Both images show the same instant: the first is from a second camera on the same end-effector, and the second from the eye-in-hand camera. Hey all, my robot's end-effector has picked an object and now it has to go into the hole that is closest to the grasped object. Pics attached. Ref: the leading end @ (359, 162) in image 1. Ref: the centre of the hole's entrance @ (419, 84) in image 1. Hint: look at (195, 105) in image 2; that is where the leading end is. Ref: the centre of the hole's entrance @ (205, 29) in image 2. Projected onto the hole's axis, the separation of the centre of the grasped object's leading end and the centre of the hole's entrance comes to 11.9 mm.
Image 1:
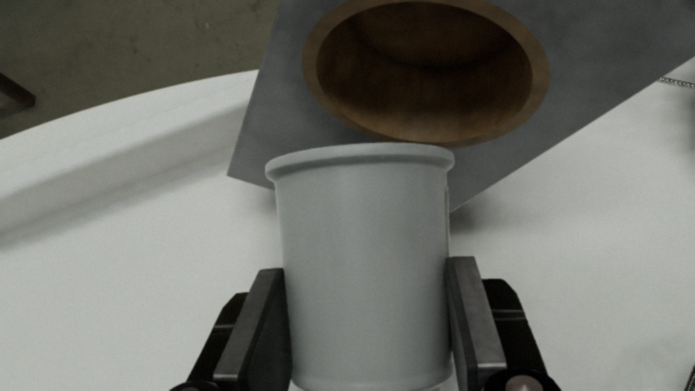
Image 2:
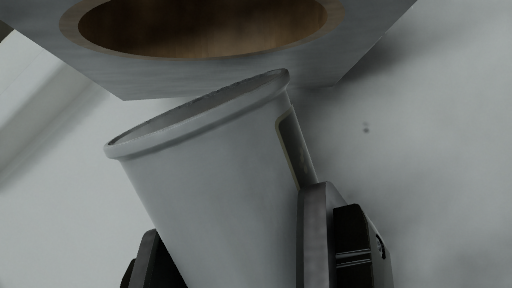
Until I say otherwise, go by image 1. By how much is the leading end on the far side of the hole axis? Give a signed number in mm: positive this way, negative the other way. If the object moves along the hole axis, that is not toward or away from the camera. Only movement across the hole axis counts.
18.7
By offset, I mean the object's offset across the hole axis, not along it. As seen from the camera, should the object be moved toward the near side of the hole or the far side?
near
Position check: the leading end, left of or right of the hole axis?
left
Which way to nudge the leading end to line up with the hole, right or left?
right
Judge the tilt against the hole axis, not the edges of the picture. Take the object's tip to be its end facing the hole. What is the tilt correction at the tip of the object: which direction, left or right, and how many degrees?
Right, 13°
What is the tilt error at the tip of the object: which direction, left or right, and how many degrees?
Left, 13°
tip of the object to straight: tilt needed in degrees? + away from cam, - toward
+19°
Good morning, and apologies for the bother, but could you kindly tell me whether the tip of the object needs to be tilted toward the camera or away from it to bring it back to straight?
Away
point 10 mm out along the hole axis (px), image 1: (414, 121)
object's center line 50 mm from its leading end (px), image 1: (371, 368)
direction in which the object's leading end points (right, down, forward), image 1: [-0.06, -0.99, 0.11]
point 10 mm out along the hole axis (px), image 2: (209, 79)
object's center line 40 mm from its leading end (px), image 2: (259, 253)
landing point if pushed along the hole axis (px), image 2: (191, 55)
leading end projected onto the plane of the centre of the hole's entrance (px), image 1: (366, 122)
